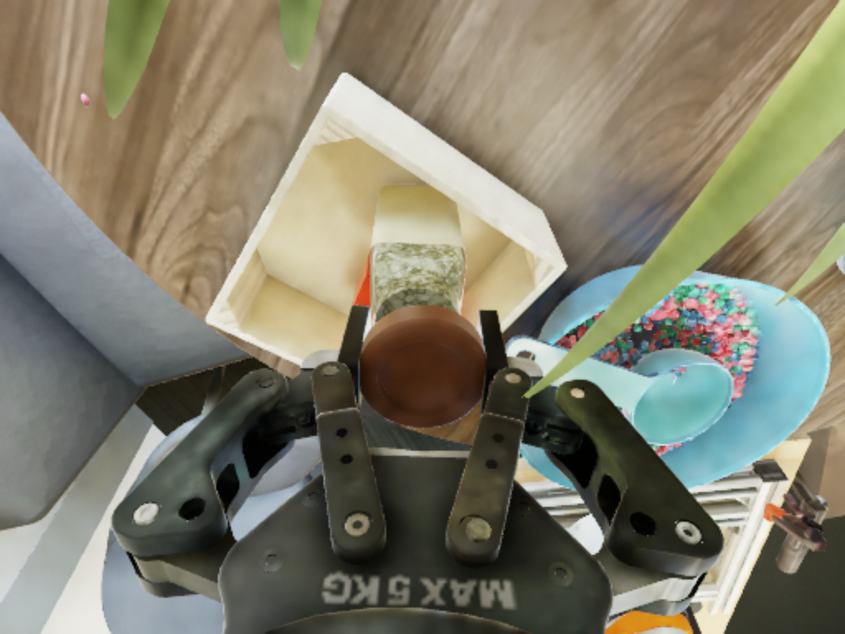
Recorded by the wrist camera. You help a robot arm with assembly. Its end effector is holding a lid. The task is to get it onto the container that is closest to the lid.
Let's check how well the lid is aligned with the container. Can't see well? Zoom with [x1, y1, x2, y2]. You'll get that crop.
[260, 220, 520, 480]
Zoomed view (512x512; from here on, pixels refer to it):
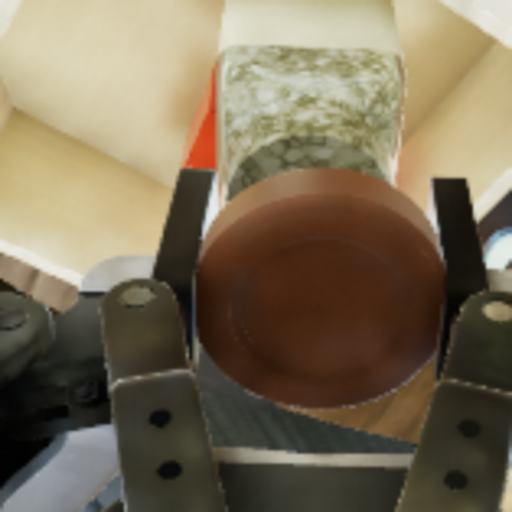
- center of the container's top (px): (308, 207)
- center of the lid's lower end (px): (320, 275)
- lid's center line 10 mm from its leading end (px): (320, 307)
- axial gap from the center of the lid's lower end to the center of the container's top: 27.8 mm
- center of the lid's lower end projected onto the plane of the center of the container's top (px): (319, 184)
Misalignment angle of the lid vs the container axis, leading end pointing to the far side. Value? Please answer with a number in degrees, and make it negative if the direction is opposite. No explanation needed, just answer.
+8
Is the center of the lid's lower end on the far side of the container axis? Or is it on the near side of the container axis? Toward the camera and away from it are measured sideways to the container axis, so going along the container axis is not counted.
near side
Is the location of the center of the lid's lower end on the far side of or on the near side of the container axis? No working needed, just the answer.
near side
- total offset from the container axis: 6.1 mm
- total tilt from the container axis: 8°
